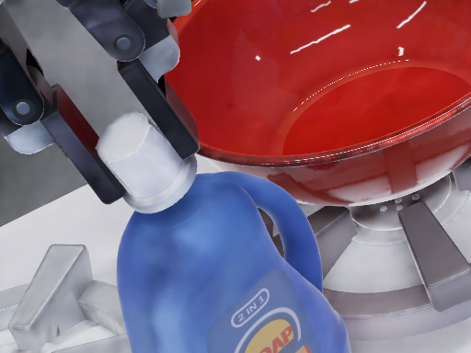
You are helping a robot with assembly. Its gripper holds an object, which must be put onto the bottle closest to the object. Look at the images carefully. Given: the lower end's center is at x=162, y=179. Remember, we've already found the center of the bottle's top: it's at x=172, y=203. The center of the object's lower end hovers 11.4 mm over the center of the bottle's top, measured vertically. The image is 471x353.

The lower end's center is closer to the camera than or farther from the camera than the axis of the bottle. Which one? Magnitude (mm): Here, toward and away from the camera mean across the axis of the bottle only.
2.3 mm closer
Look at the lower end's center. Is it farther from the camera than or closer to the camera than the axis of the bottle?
closer
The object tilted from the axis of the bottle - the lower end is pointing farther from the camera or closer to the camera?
farther
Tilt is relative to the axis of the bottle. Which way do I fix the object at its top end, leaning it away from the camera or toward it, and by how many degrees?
Away from the camera, 7°
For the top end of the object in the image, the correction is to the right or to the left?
right
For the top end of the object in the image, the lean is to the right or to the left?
left
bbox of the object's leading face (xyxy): [127, 146, 198, 214]
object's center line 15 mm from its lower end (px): x=137, y=152
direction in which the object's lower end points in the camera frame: [0.49, 0.57, 0.66]
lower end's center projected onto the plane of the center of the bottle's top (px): x=174, y=206
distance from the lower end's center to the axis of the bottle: 2.4 mm
